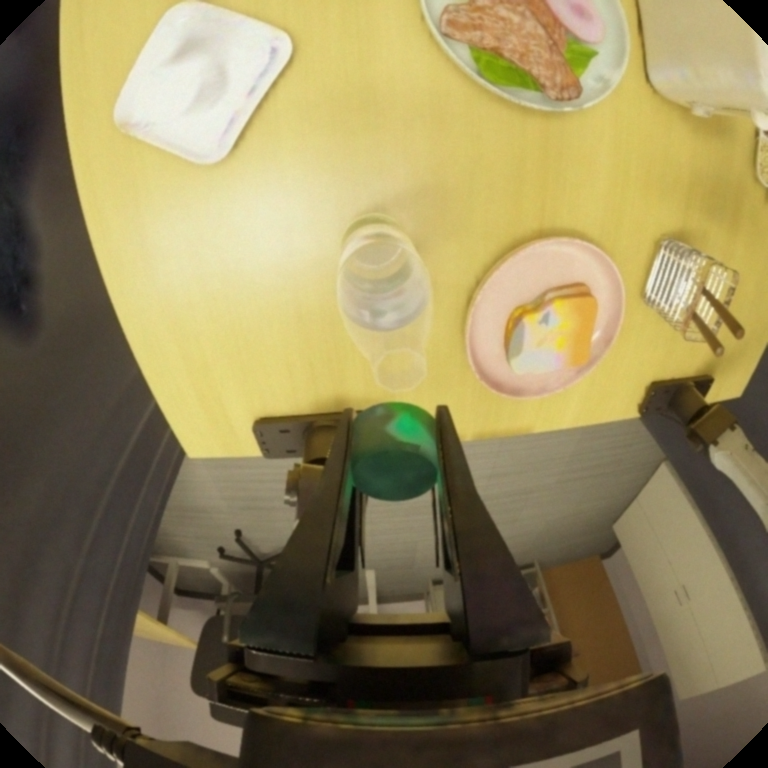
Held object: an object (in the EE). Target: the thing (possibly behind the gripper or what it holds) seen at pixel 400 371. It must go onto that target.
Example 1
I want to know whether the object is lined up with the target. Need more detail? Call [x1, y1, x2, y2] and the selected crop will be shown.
[250, 310, 480, 540]
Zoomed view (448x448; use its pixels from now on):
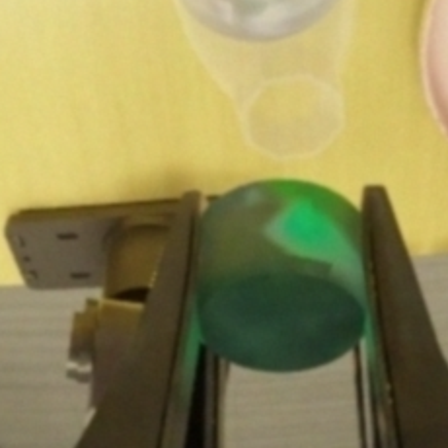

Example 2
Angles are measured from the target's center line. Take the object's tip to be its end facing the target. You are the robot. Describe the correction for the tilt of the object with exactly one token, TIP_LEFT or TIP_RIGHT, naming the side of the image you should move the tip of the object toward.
TIP_LEFT

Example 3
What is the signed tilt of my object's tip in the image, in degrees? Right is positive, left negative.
5°

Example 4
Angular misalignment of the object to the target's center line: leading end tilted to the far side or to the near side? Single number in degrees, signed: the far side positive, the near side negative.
1

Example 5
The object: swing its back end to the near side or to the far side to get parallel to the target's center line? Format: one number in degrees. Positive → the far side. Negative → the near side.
1

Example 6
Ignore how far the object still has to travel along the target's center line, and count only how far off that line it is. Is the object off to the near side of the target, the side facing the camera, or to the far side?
near

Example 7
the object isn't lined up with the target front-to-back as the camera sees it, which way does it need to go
back, away from the camera
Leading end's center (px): (280, 245)
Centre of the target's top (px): (292, 119)
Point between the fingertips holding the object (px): (280, 209)
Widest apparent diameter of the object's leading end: 177 px
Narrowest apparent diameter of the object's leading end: 122 px
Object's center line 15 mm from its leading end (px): (282, 310)
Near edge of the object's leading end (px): (268, 178)
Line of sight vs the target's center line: 37°
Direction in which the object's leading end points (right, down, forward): [0.01, -0.61, 0.79]
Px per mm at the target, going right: 4.4
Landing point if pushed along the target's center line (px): (263, 116)
